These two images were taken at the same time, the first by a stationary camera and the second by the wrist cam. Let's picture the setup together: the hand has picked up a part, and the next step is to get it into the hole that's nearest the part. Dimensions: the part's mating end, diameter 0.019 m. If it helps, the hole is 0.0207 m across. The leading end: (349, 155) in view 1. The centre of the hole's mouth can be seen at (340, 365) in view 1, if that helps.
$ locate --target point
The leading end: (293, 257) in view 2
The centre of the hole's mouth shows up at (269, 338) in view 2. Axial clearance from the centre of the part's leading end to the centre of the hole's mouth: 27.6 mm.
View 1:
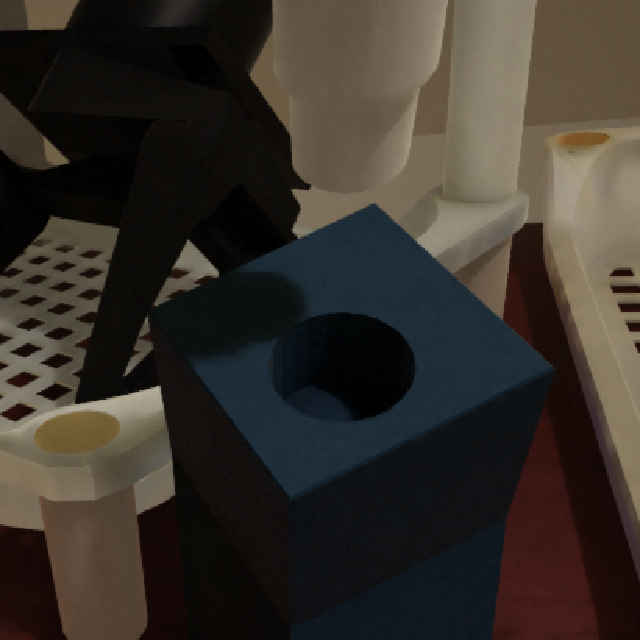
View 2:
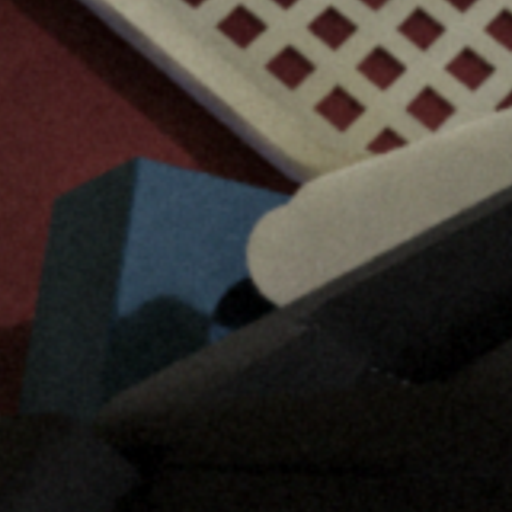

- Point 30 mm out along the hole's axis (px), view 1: (349, 208)
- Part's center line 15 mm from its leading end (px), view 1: (355, 54)
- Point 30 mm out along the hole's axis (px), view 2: (360, 320)
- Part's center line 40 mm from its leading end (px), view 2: (446, 215)
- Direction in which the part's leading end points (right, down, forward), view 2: [-0.47, 0.13, 0.87]
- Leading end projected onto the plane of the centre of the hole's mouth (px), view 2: (214, 280)
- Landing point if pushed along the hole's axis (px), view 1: (341, 300)

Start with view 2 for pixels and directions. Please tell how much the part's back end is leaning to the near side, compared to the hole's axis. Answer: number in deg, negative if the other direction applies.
-0.5

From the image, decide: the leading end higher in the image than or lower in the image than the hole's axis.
Higher

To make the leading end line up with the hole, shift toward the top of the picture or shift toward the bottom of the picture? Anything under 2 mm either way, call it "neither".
Down

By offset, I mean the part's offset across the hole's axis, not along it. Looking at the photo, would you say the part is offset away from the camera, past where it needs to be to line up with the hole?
No

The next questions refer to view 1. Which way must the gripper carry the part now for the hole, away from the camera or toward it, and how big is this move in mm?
Toward the camera, 13.0 mm.

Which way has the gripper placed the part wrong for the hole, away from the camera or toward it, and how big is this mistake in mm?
Away from the camera, 13.0 mm.
